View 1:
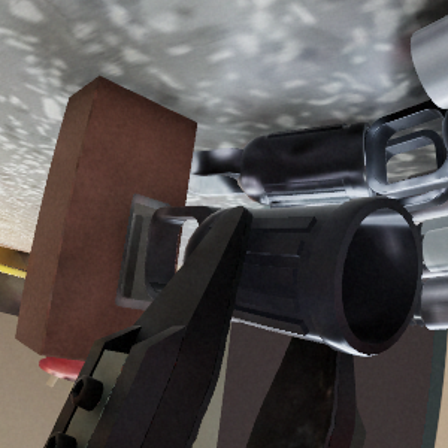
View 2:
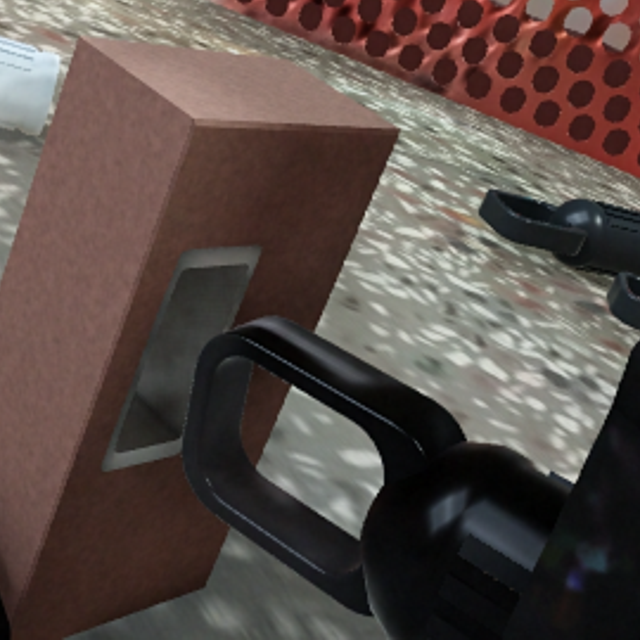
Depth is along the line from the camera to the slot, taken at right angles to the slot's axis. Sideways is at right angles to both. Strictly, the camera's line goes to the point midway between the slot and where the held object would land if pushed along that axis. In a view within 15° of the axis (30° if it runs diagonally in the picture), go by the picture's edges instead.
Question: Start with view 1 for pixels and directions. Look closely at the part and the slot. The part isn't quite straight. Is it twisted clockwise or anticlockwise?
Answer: anticlockwise

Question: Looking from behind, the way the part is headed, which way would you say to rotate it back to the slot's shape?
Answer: Clockwise.

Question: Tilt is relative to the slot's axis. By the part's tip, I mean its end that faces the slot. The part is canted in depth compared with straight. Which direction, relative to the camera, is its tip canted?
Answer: Away from the camera

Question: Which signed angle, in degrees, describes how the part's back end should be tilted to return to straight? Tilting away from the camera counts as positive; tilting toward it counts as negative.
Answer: +7°

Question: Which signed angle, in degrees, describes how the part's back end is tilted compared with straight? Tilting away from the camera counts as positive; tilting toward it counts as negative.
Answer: -7°

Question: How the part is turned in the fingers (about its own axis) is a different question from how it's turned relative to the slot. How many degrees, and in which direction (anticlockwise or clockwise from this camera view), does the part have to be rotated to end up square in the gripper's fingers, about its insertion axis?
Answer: 27°, clockwise

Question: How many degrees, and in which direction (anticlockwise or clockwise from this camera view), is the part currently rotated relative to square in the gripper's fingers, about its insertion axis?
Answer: 27°, anticlockwise

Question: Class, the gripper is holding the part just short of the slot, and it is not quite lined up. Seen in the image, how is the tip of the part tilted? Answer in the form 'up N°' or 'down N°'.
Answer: up 6°
